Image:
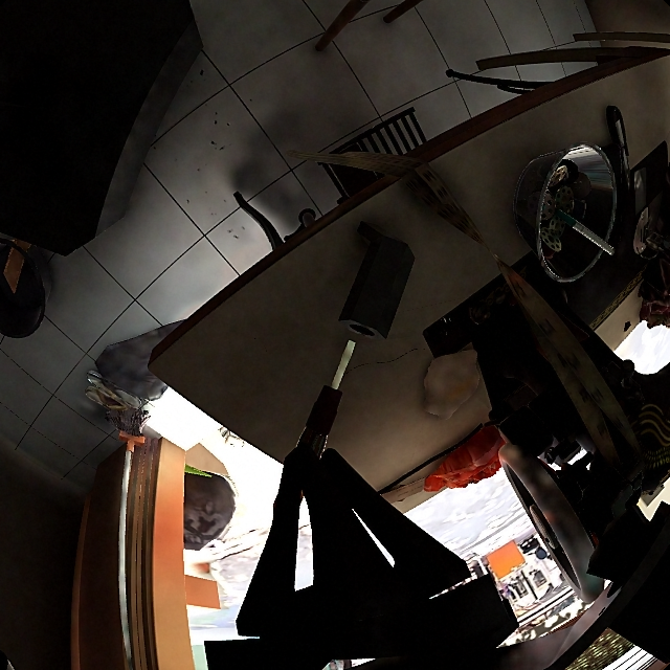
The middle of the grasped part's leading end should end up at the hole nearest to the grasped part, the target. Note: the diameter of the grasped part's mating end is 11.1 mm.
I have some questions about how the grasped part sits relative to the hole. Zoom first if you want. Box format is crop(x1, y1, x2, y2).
crop(290, 310, 430, 450)
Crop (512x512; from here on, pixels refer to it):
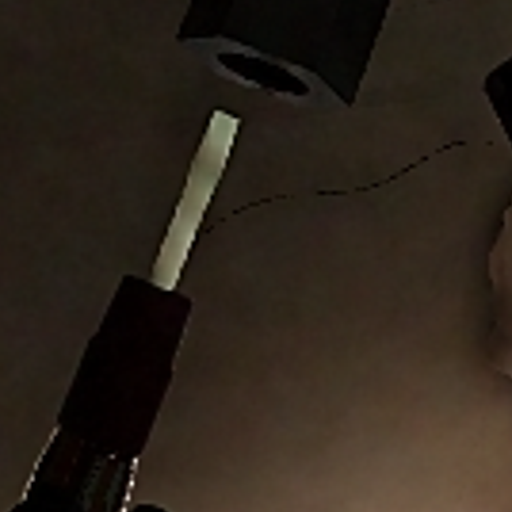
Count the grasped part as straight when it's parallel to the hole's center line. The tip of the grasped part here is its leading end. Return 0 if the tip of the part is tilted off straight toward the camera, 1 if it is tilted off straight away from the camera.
0
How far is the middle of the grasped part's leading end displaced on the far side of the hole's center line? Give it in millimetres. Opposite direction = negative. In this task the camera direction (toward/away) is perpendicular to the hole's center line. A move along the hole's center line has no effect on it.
-1.8
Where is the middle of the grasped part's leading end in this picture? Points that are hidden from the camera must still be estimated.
(227, 115)
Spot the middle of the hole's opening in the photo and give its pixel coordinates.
(262, 73)
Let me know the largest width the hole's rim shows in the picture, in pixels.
99 px
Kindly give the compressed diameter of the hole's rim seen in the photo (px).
23 px
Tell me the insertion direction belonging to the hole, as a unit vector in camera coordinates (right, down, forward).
[0.37, -0.91, 0.19]
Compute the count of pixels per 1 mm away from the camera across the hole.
1.9
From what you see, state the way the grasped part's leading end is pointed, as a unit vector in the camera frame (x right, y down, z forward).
[0.37, -0.92, 0.12]
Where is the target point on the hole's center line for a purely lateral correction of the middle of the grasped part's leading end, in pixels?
(242, 124)
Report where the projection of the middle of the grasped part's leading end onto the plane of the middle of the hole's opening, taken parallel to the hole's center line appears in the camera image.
(248, 64)
